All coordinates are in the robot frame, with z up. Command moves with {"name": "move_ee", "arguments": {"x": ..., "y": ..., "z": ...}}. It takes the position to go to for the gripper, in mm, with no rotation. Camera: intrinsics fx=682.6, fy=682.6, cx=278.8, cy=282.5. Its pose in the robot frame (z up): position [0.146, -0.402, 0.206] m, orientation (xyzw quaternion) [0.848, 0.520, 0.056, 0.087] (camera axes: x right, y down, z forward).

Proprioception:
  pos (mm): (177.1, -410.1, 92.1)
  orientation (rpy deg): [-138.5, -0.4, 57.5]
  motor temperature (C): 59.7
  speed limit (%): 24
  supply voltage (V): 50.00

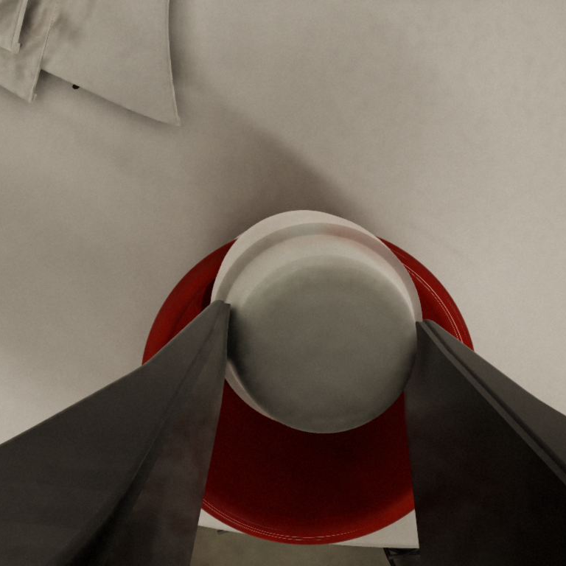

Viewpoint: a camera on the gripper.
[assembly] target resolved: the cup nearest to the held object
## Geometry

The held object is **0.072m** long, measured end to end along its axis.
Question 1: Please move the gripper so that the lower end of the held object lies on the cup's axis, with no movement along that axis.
{"name": "move_ee", "arguments": {"x": 202.6, "y": -420.2, "z": 92.1}}
